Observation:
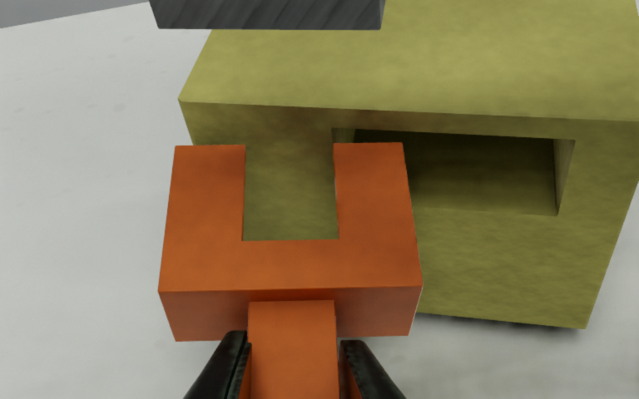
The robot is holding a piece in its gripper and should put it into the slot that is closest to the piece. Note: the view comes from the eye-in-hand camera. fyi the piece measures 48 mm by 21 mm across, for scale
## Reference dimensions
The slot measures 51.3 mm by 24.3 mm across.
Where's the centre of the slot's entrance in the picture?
(446, 173)
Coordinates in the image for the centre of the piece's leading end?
(290, 174)
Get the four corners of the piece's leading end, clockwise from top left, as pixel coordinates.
(174, 144), (402, 141), (391, 200), (188, 204)
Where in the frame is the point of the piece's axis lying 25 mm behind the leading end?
(291, 270)
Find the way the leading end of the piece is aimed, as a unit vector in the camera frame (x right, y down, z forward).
[-0.04, -0.80, 0.60]
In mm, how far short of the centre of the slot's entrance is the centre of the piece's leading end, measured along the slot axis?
7.9 mm
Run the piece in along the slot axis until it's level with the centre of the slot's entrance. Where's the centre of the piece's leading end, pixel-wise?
(297, 149)
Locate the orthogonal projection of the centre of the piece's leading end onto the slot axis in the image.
(444, 199)
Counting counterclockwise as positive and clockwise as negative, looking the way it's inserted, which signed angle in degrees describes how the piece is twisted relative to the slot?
-7.5°
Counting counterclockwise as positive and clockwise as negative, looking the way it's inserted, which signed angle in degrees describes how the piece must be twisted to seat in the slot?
7.5°
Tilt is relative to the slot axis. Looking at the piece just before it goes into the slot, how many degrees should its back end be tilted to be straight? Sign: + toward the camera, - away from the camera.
+3.6°
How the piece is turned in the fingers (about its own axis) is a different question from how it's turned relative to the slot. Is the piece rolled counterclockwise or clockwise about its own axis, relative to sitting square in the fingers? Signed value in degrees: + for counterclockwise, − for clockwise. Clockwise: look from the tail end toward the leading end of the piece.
+0.6
